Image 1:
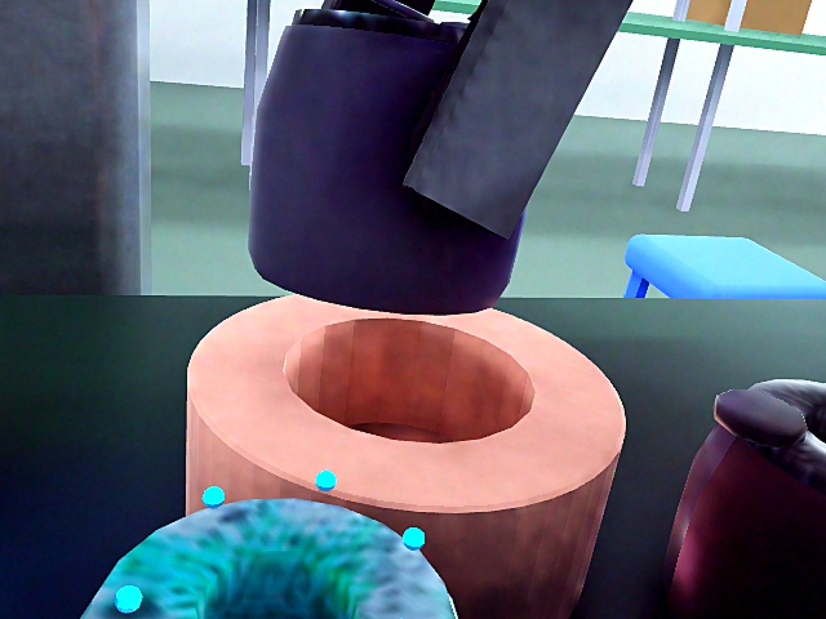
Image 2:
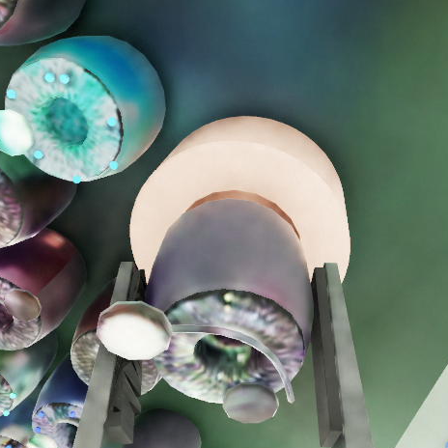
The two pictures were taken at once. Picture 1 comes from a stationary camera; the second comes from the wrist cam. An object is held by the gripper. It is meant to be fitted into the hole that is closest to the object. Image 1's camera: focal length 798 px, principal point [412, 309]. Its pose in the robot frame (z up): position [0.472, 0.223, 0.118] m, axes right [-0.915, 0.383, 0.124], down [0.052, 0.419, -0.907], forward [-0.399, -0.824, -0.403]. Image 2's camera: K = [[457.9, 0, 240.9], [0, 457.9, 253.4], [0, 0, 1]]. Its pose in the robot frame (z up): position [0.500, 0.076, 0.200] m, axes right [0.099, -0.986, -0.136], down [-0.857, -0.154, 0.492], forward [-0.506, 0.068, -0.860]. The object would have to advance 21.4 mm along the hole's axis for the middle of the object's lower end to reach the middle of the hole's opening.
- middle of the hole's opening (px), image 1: [410, 371]
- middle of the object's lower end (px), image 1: [378, 279]
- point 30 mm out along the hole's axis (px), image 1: [429, 237]
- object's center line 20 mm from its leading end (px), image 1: [392, 177]
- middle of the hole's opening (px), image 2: [236, 250]
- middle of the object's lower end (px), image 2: [231, 257]
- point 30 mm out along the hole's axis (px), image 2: [224, 292]
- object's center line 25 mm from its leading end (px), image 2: [229, 303]
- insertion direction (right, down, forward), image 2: [0.14, -0.49, 0.86]
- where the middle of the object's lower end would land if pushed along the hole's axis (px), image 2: [240, 230]
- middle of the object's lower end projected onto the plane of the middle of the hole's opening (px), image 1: [366, 374]
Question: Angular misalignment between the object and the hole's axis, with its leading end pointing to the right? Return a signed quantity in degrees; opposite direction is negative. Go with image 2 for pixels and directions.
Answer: -8
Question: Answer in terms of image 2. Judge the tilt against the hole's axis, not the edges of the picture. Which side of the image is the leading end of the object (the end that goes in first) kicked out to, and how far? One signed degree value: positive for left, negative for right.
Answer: 8°
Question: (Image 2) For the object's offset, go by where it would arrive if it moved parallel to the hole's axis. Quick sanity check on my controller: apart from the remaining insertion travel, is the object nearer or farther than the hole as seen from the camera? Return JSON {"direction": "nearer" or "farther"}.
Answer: {"direction": "nearer"}
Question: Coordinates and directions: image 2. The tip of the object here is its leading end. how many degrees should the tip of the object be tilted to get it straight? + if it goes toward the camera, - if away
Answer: -3°
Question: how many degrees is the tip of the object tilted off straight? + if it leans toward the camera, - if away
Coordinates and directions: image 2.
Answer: +3°
